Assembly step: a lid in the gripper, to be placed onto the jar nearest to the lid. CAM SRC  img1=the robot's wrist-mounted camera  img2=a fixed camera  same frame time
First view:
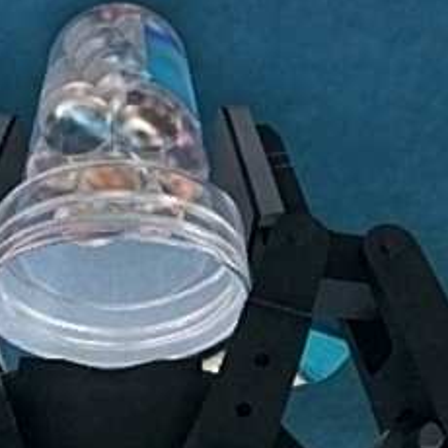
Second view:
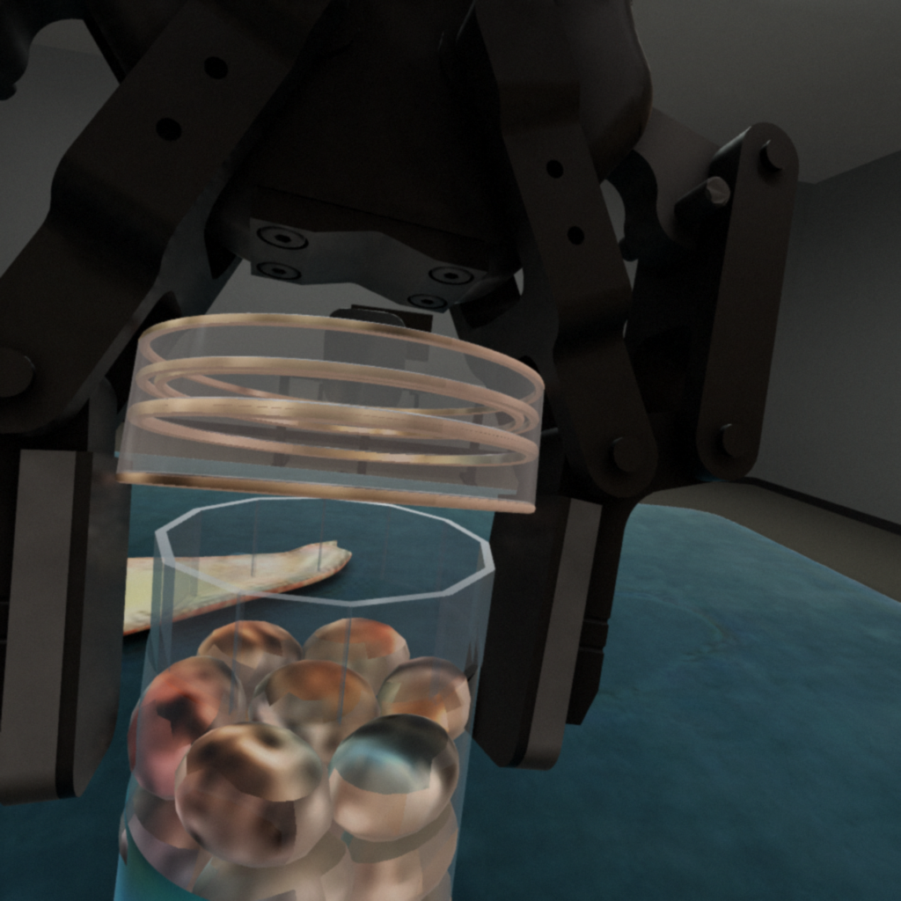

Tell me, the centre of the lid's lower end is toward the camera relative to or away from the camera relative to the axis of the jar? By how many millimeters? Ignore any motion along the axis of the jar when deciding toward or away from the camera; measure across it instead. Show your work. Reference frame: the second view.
The second view: leading end at [337, 499], jar at [335, 537]
The first view: leading end at [117, 244], jar at [114, 240]
Let g be the gap along the axis, d the offset away from the second view's camera, and s the offset to the right in the second view
s ≈ -0.1 mm
In the second view it looks 5.3 mm out along the axis: 0.95 g + 0.3 d = 5.3
In the first view it looks 1.0 mm out along the axis: 0.64 g + 0.76 d - 0.08 s = 1.0
Solving: g = 7.0 mm, d = -4.6 mm
=> toward, 4.6 mm
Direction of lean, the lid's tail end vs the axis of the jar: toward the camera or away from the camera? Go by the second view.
away
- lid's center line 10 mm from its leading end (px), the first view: [116, 282]
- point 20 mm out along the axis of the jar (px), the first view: [115, 301]
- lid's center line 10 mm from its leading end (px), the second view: [344, 428]
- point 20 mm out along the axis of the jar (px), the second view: [347, 404]
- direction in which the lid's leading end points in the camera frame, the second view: [-0.08, 0.99, -0.09]
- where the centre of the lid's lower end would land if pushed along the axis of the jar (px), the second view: [333, 547]
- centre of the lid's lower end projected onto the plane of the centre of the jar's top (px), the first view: [116, 224]
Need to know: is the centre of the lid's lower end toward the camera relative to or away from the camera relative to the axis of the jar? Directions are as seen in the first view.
toward
